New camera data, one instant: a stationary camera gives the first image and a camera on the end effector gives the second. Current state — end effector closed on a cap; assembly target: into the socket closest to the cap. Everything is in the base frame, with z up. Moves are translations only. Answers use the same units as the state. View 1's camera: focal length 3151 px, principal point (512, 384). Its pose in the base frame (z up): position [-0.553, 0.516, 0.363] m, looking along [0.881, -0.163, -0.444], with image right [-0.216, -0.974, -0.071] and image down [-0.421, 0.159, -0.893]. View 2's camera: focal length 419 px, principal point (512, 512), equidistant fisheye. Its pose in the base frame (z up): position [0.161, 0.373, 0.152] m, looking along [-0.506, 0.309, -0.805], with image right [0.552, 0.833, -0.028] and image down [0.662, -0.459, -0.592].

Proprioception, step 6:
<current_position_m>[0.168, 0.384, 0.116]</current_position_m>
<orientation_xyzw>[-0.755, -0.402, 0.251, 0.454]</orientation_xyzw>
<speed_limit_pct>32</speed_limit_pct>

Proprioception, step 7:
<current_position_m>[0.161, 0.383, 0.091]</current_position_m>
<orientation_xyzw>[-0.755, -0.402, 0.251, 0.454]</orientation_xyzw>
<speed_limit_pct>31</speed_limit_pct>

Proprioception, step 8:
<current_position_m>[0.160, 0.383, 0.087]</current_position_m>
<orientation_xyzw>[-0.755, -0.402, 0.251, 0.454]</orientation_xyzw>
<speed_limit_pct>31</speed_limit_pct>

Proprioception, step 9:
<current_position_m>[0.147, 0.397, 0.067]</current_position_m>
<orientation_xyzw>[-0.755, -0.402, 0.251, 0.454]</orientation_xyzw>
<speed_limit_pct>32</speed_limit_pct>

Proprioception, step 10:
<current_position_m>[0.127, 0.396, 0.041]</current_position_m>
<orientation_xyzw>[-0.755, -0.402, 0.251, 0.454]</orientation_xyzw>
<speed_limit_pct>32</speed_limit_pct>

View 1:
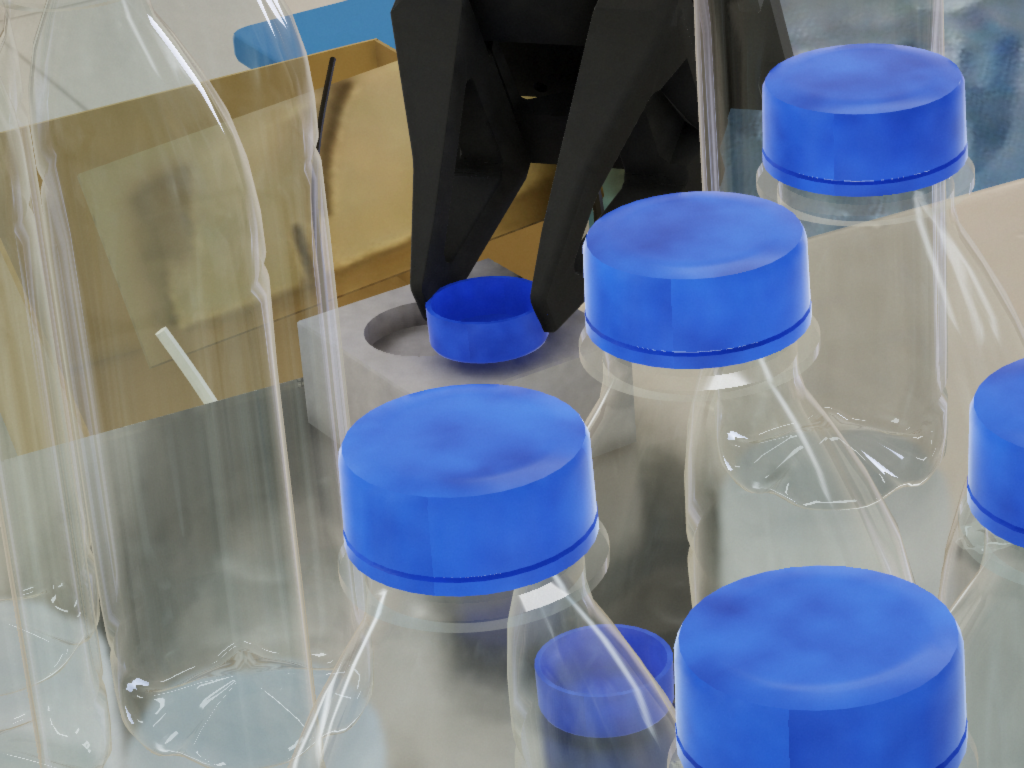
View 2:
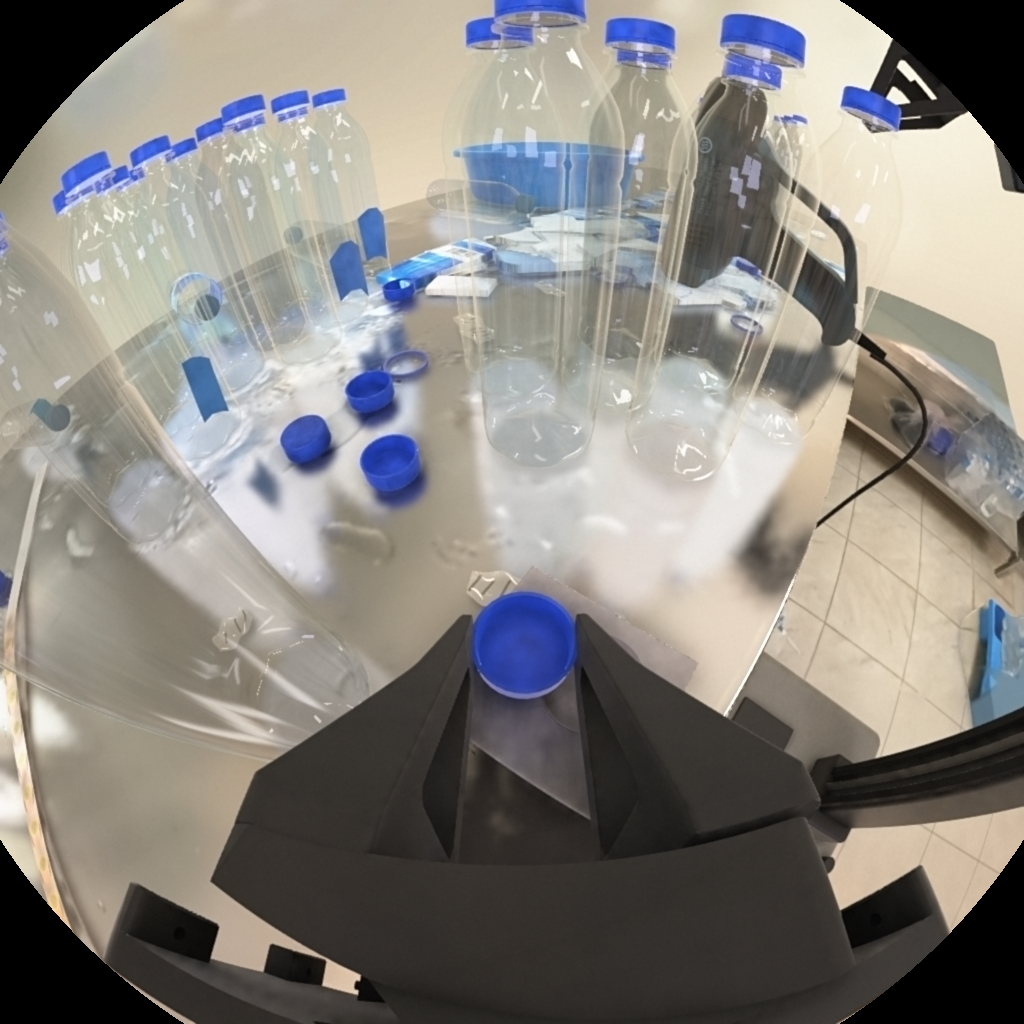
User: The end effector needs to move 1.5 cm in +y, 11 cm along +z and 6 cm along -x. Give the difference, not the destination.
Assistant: [-0.060, 0.015, 0.110]

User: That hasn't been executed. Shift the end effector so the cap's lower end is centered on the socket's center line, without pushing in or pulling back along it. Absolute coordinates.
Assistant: [0.146, 0.408, 0.041]
